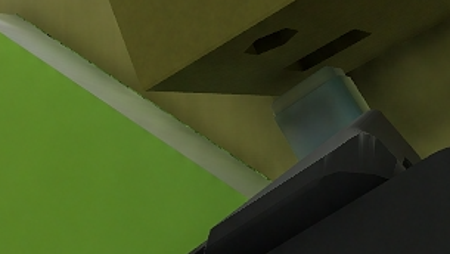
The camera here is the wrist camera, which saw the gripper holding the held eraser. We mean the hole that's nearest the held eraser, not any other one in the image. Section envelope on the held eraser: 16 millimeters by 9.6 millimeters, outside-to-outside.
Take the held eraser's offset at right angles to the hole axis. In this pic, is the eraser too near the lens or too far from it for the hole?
Too far

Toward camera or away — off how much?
4.3 mm away from the camera.

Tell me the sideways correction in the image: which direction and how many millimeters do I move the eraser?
Right, 7.0 mm

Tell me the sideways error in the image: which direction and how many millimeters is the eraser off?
Left, 7.0 mm

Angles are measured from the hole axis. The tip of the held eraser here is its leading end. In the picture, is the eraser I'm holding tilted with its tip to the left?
Yes

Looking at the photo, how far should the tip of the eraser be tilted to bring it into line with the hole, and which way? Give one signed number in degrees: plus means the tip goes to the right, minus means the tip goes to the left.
7°
